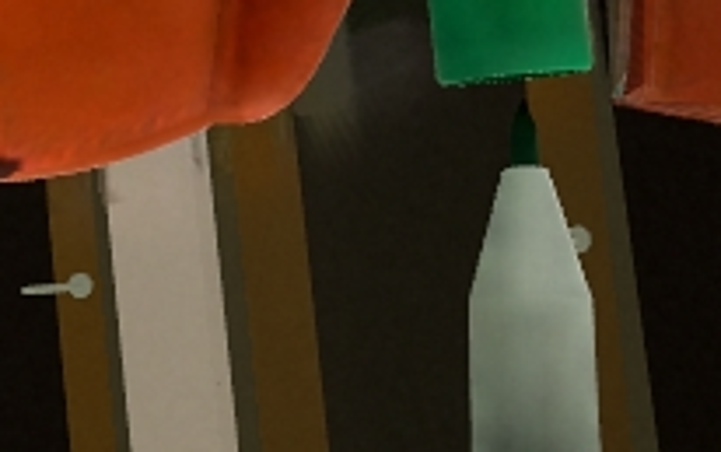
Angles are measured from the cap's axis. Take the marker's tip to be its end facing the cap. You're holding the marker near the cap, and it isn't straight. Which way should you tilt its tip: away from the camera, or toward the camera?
toward
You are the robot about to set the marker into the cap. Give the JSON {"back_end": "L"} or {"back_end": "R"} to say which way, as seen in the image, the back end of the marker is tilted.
{"back_end": "L"}
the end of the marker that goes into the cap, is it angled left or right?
right
